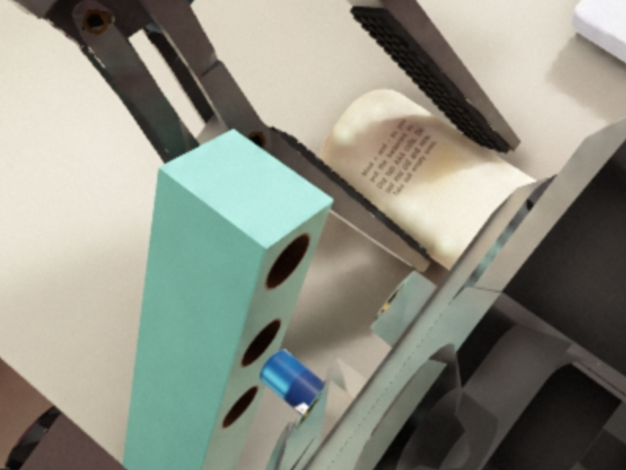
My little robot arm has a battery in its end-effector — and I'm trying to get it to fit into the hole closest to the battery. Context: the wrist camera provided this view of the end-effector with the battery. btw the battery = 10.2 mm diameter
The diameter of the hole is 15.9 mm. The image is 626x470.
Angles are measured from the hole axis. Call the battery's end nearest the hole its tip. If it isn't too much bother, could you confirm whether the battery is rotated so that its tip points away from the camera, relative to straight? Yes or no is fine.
Yes

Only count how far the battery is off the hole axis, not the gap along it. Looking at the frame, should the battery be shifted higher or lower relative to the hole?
Higher

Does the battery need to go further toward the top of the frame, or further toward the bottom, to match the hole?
Further toward the top

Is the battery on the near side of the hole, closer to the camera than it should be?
Yes

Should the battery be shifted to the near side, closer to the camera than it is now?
No
